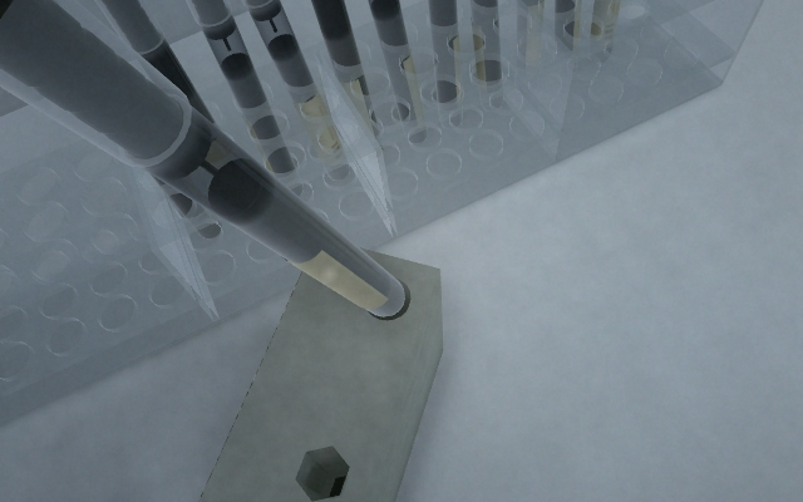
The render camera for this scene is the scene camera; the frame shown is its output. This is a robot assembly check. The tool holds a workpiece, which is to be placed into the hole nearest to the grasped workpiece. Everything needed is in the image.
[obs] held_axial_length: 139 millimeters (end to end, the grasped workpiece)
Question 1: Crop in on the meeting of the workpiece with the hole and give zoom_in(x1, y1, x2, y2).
zoom_in(290, 190, 450, 350)
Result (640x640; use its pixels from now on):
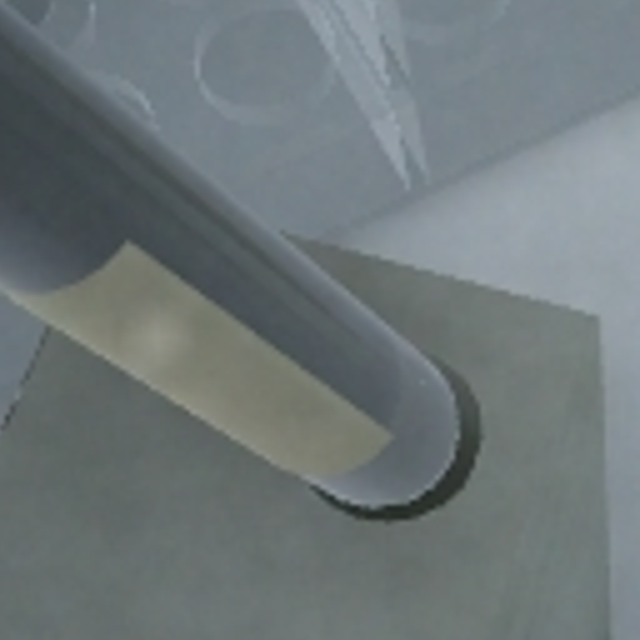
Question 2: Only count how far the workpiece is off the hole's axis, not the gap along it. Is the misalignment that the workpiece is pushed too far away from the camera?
No
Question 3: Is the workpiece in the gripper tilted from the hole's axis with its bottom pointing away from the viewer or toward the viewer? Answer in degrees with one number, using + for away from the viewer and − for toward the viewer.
5
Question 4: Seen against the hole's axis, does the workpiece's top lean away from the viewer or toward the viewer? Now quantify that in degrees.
5° toward
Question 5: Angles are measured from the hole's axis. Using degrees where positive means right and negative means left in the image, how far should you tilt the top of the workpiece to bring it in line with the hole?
16°
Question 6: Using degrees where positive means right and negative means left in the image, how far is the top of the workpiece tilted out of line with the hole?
-16°
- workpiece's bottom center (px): (395, 438)
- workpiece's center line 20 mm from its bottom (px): (262, 341)
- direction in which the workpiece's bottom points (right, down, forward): [0.33, 0.32, 0.89]
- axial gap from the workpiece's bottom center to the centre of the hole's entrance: 0.003 m
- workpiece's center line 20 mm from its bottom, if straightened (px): (361, 284)
